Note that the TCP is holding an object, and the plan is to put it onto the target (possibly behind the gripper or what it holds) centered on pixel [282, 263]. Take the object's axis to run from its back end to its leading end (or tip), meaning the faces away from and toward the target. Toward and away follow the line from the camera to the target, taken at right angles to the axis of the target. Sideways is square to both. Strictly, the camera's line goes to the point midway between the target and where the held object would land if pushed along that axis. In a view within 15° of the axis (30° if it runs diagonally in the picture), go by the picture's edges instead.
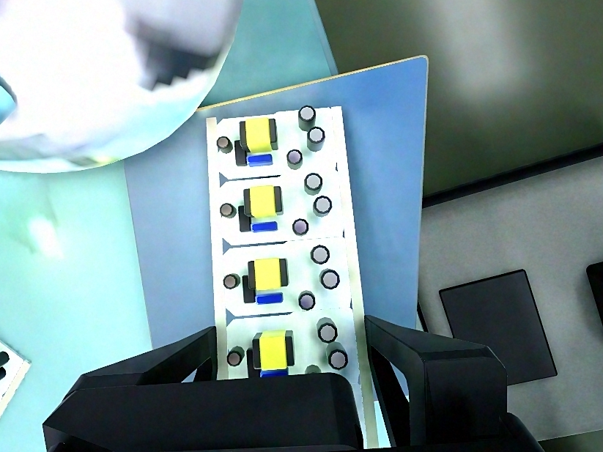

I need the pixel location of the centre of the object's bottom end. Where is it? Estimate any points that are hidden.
[289, 317]
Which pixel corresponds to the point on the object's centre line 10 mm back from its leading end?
[288, 321]
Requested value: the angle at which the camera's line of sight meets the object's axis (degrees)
8
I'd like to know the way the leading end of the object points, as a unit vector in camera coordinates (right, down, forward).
[0.03, 0.20, 0.98]
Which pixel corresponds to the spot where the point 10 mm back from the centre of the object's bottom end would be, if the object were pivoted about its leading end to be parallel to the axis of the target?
[285, 328]
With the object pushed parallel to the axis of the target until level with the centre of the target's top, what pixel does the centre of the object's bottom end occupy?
[300, 285]
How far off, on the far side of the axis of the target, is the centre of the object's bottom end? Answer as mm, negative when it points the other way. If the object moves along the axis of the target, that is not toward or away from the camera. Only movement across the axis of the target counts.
7
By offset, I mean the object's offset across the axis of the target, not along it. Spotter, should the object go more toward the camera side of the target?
Yes
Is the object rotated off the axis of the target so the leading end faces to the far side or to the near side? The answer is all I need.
far side
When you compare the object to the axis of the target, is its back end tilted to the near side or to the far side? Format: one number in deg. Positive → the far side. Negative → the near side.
-19
